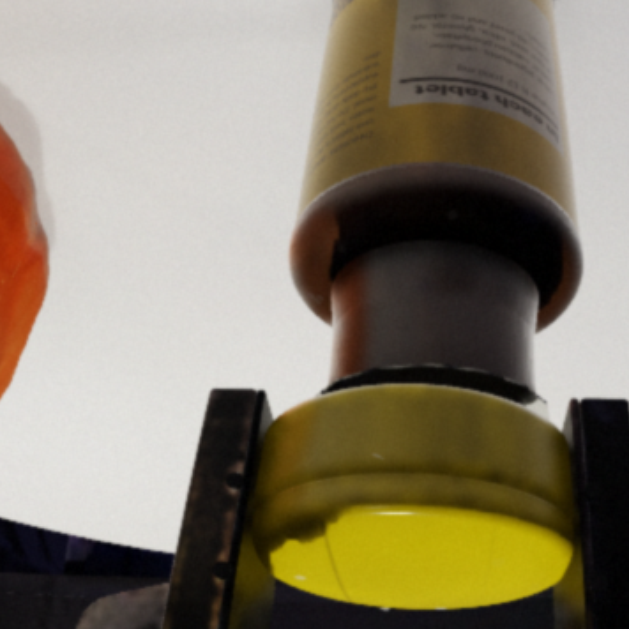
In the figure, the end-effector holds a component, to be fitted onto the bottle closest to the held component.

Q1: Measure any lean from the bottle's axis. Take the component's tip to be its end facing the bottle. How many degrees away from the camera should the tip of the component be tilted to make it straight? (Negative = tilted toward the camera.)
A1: -5°
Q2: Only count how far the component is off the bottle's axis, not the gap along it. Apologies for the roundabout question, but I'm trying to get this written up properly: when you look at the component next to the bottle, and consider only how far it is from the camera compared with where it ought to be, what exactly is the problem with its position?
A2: It's too close to the camera
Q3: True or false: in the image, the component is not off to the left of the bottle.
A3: False
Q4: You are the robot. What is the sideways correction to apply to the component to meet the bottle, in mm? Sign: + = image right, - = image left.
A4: +1.8 mm
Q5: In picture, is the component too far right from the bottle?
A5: No
